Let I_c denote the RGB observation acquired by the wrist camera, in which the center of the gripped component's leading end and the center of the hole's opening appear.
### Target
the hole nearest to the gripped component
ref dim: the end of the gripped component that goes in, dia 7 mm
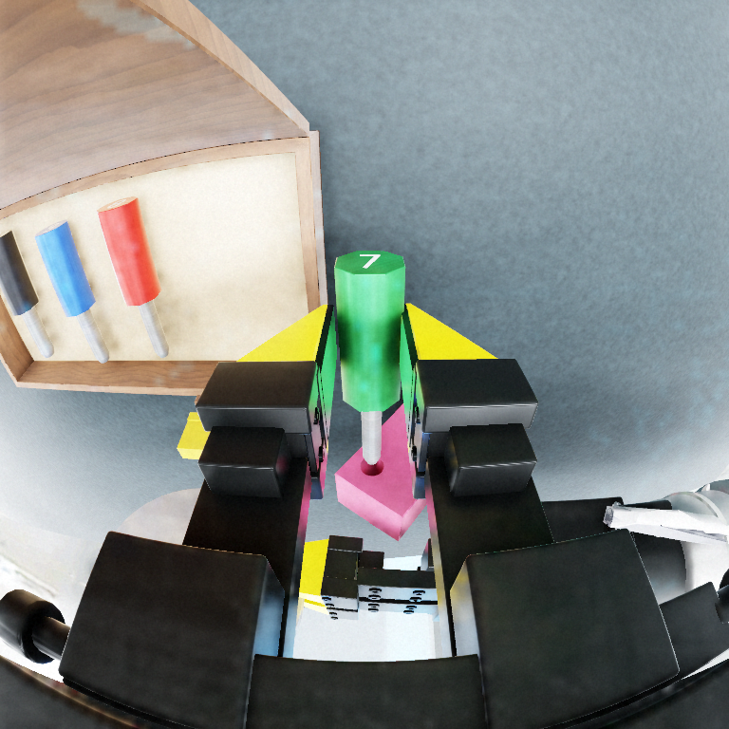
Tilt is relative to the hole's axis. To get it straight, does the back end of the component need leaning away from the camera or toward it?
Toward the camera

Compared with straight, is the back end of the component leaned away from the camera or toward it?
Away from the camera

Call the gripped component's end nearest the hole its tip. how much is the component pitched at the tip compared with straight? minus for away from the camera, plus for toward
+4°

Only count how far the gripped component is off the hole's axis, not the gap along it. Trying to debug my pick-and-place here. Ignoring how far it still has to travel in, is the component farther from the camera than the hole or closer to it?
Closer

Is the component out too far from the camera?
No
